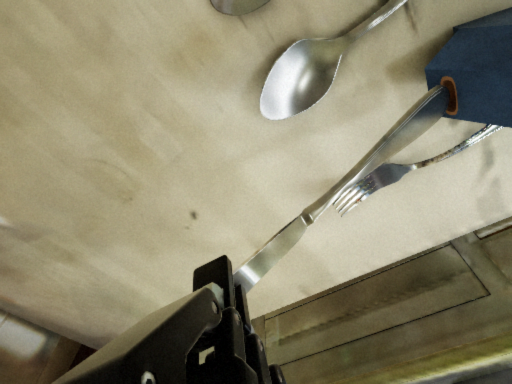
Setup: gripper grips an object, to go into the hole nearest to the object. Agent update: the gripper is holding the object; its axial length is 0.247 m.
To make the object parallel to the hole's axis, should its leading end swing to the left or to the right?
left
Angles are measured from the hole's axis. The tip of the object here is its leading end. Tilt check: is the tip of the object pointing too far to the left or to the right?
right
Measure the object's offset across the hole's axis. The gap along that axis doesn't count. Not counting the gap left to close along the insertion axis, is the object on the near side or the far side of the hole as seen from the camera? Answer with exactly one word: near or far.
near
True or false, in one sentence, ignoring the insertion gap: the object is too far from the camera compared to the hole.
False, it is not too far from the camera.
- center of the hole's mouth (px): (449, 96)
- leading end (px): (447, 94)
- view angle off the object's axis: 48°
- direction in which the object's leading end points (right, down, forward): [0.75, -0.65, 0.11]
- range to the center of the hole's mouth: 22.7 cm
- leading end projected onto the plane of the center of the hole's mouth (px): (450, 89)
